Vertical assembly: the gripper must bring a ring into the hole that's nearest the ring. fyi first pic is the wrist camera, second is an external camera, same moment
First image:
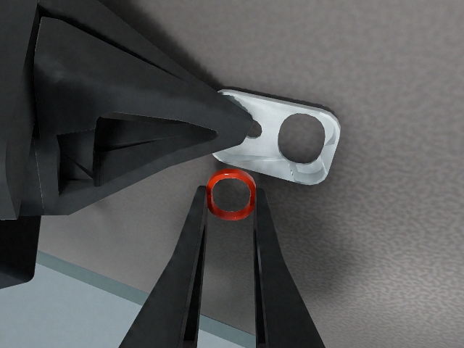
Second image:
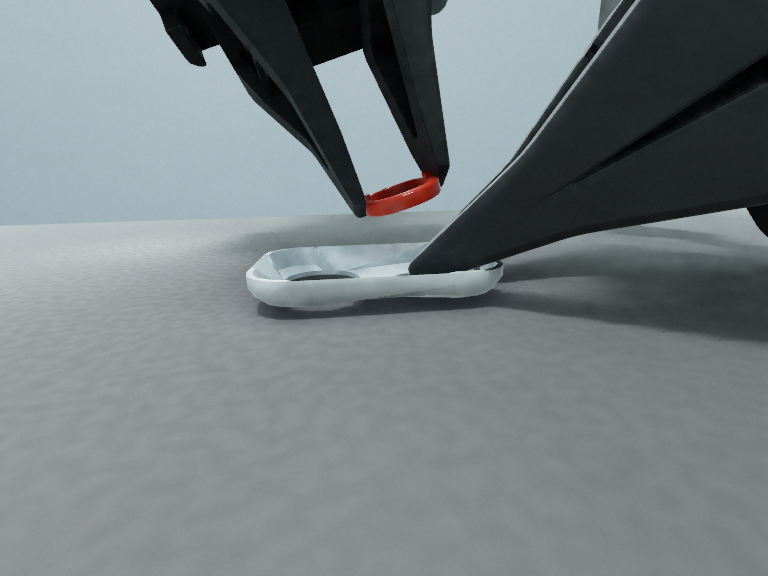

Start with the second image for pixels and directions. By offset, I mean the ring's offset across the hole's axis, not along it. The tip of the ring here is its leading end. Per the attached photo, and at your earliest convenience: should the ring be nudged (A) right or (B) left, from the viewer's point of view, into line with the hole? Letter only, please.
B
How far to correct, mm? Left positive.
7 mm
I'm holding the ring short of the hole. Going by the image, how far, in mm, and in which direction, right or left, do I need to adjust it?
7 mm, left
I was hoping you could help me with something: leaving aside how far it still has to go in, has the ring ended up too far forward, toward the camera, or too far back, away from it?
back
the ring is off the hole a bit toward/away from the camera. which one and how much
away, 25 mm
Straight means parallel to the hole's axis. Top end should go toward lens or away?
away
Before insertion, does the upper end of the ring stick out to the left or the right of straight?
left
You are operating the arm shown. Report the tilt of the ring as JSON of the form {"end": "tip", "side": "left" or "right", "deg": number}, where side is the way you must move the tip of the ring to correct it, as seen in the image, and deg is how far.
{"end": "tip", "side": "left", "deg": 18}
